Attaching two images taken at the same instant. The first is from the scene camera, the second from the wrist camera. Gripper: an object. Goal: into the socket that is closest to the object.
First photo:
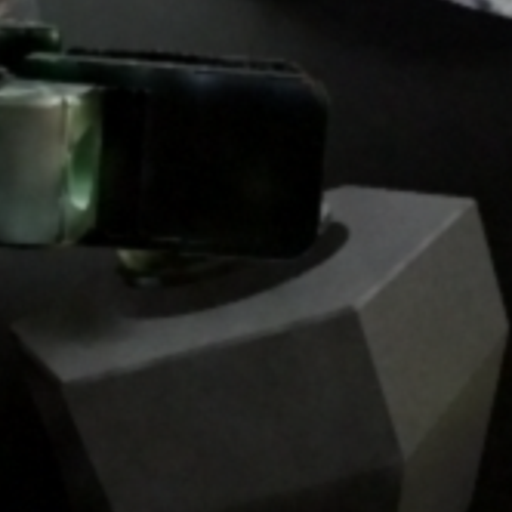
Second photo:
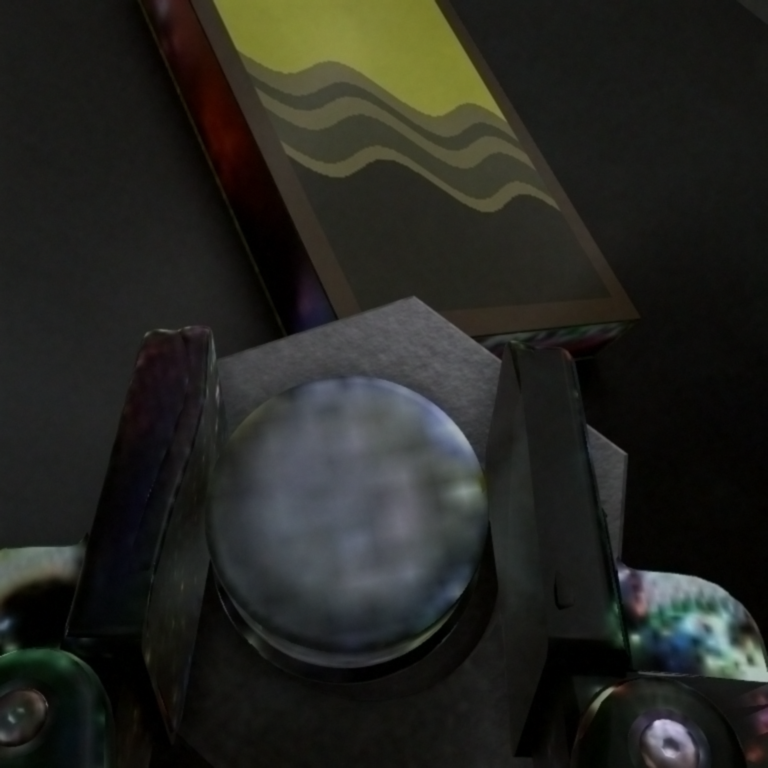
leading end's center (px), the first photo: [224, 249]
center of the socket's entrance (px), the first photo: [229, 266]
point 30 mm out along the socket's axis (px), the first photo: [164, 60]
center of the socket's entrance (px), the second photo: [370, 548]
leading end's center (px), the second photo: [347, 545]
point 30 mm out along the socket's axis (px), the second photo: [377, 483]
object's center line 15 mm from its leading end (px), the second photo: [346, 512]
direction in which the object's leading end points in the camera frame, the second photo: [-0.03, 0.39, 0.92]
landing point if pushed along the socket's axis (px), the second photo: [347, 548]
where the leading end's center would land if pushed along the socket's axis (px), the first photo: [228, 261]
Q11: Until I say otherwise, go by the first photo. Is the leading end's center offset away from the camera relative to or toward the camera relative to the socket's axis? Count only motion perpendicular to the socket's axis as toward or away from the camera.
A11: away
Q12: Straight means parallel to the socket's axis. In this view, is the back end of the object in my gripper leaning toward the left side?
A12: No
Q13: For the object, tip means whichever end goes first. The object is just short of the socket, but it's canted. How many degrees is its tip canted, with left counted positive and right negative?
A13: +2°
